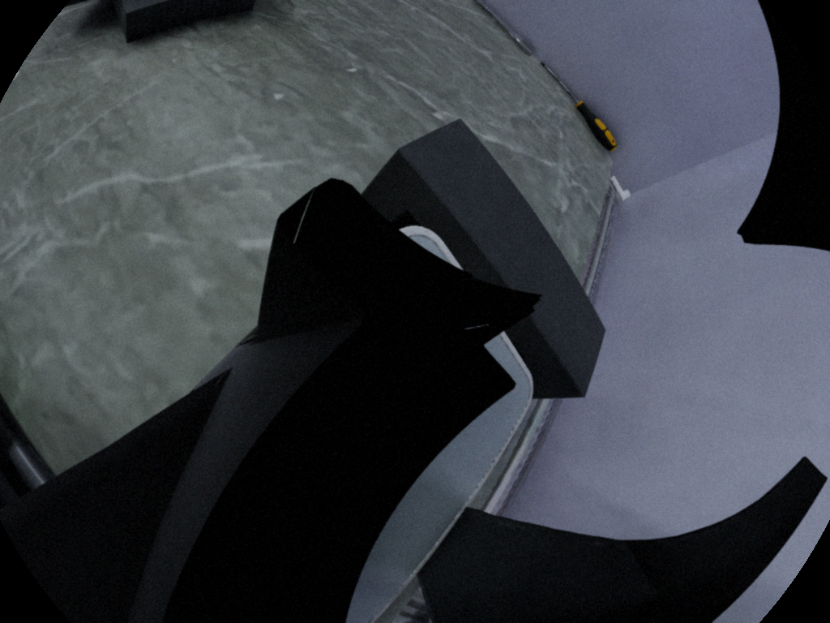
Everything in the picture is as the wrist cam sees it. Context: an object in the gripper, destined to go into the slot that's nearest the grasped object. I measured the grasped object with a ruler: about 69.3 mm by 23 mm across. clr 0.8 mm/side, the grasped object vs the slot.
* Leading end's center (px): [465, 314]
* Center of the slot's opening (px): [449, 296]
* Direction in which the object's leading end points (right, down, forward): [0.58, -0.71, 0.40]
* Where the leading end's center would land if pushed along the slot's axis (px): [488, 283]
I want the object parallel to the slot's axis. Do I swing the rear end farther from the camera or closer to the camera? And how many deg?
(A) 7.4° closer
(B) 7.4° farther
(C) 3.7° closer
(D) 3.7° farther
A
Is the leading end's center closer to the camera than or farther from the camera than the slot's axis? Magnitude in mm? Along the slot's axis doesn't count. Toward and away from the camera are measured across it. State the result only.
18.6 mm closer
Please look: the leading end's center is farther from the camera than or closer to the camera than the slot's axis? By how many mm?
18.6 mm closer
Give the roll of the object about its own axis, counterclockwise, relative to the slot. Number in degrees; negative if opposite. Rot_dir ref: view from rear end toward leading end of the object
-10.5
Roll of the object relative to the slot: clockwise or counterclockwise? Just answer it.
Clockwise
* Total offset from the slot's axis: 20.2 mm
